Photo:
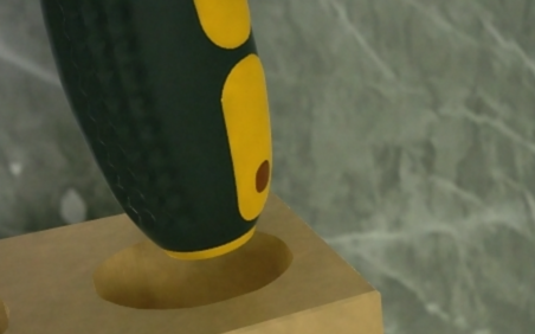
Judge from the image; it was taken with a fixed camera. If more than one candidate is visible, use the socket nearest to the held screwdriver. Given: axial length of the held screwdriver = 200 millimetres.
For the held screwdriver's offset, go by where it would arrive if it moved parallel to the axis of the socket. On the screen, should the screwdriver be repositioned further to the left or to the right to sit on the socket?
It should be repositioned further to the left.

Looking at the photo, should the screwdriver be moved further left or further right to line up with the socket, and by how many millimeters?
Further left, 3.8 mm

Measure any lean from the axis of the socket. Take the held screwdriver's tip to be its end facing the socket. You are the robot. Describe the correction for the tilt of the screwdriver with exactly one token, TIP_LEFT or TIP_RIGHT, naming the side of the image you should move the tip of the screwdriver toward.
TIP_LEFT

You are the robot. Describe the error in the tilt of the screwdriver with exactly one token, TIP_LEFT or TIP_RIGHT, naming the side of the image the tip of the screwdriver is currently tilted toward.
TIP_RIGHT

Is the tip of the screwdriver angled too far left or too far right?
Too far right

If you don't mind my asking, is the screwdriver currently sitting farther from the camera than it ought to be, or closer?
farther

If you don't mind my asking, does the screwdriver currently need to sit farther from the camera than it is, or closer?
closer

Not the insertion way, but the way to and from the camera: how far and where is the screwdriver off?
2.2 mm too far from the camera

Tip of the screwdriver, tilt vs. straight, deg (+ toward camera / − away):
-5°
